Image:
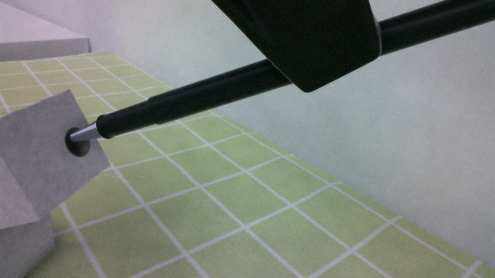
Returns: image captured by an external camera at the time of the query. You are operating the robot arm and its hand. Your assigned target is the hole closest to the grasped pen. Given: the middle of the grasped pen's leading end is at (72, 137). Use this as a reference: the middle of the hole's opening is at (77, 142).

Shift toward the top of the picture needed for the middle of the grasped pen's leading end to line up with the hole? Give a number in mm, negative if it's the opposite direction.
-2.2
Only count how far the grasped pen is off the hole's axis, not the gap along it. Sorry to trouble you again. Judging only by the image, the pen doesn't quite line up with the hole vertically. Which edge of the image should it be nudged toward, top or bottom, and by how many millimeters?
Bottom, 2.2 mm
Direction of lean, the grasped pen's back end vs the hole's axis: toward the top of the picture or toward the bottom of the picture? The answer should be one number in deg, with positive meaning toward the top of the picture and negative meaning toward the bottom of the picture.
0
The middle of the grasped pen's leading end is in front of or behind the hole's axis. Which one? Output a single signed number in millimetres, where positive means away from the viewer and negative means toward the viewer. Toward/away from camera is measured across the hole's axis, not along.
-4.0
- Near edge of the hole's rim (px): (67, 145)
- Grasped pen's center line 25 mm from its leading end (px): (127, 120)
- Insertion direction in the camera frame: [-0.90, 0.24, 0.37]
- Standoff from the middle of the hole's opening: 2.7 mm
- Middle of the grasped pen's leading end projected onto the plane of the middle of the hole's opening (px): (67, 139)
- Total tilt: 1°
